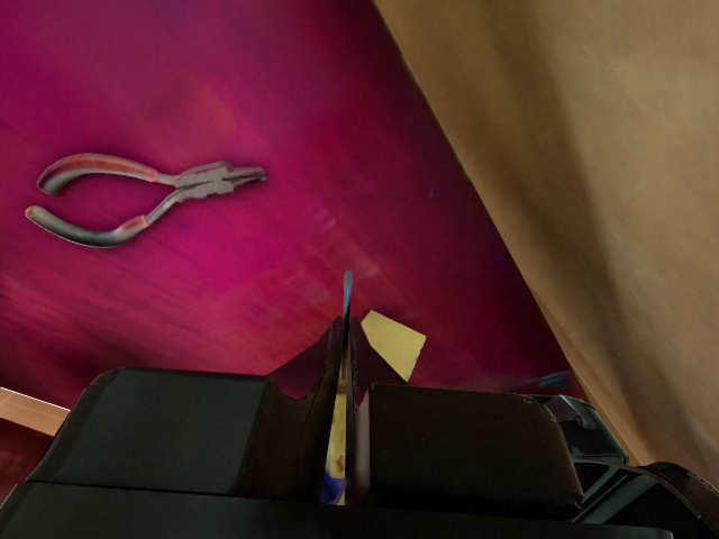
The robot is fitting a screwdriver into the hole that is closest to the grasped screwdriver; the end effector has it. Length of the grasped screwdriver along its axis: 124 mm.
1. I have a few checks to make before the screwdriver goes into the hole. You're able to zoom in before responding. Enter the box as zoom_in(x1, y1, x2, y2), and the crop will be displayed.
zoom_in(260, 350, 440, 530)
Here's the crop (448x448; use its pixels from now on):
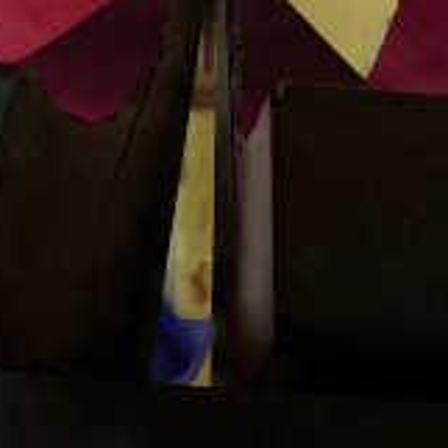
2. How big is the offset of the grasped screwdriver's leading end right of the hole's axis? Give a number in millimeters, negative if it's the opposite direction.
8.1
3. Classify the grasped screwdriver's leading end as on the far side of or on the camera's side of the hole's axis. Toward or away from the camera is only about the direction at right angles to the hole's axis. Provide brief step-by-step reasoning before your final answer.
Leading end at (196, 284), hole at (150, 319)
Gap along the axis ≈ 1.7 mm
Pushed straight in, it lands at (195, 287)
Its miss has a component of 42.6 px away from the camera
Scale that way ≈ 4.89 px/mm
Offset = 42.6 / 4.89 = 8.7 mm
Final answer: far side
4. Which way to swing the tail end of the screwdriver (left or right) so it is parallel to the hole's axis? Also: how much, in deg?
7° right
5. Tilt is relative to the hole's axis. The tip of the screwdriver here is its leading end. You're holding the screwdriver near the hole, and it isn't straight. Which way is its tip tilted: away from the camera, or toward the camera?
toward
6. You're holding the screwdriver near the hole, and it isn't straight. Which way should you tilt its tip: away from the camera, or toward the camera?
away
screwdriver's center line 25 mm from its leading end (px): (199, 212)
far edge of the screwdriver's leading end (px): (204, 249)
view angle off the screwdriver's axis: 32°
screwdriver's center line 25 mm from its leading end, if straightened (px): (209, 233)
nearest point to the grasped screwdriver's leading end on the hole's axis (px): (151, 316)
